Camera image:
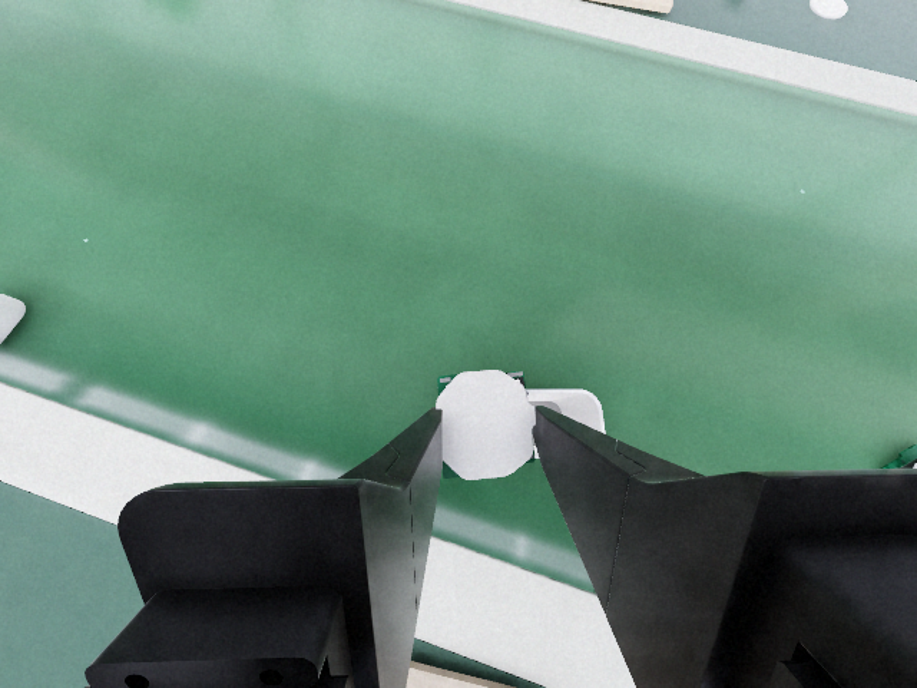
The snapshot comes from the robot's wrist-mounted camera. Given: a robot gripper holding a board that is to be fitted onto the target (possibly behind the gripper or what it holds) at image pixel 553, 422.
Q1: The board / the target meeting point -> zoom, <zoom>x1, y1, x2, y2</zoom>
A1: <zoom>340, 180, 760, 600</zoom>
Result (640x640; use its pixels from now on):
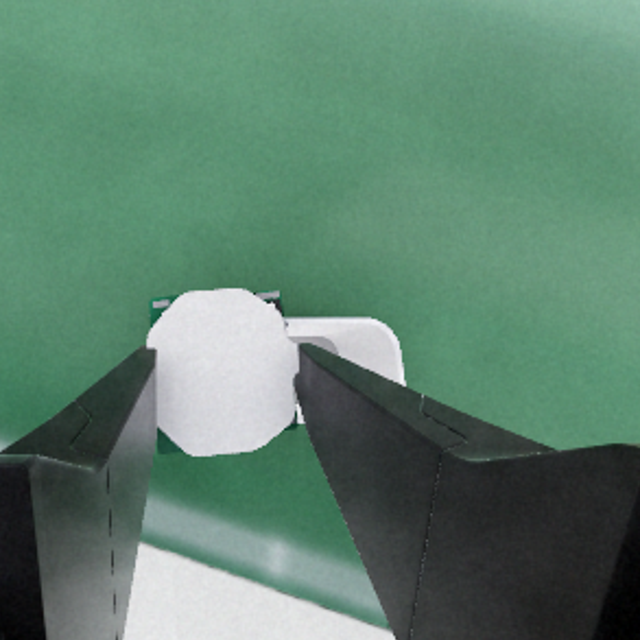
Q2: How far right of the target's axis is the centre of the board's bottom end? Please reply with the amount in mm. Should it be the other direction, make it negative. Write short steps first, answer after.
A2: Leading end at x=221, y=366, target at x=325, y=369
Gap along the axis ≈ 3.6 mm
Pushed straight on, it lands at x=219, y=366
Its miss has a component of 105.6 px left
Scale that way ≈ 3.71 px/mm
Offset = 105.6 / 3.71 = 28.5 mm
Final answer: -28.5
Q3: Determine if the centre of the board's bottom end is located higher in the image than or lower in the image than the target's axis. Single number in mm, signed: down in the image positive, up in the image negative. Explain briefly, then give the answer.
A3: Leading end at x=221, y=366, target at x=325, y=369
Gap along the axis ≈ 3.6 mm
Pushed straight on, it lands at x=219, y=366
Its miss has a component of 2.7 px up in the image
Scale that way ≈ 3.88 px/mm
Offset = 2.7 / 3.88 = 0.7 mm
Final answer: -0.7
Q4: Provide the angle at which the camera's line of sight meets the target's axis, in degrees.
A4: 19
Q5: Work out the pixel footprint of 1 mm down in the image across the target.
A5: 3.9
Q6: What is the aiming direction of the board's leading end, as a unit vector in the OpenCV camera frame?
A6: [-0.04, 0.25, 0.97]
